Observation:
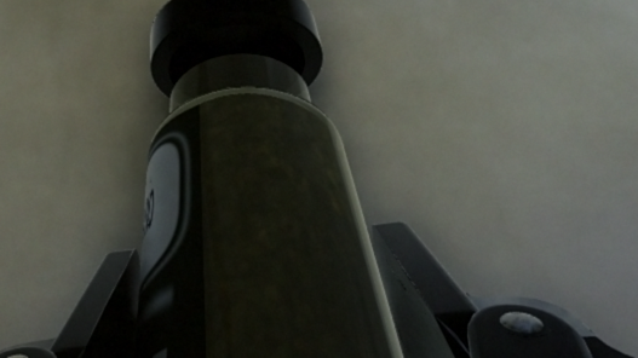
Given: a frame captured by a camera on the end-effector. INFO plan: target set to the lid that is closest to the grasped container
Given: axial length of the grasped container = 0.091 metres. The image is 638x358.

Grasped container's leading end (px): (239, 104)
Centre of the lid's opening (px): (236, 68)
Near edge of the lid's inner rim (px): (231, 24)
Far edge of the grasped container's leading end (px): (244, 148)
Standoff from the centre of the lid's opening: 8.3 mm
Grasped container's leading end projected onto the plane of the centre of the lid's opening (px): (235, 75)
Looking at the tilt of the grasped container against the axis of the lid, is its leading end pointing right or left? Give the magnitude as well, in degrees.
0.7° right
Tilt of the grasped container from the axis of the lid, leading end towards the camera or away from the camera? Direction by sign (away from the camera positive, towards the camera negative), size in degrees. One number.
+8.9
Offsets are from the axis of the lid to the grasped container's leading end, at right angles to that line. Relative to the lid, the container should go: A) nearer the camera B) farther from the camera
A
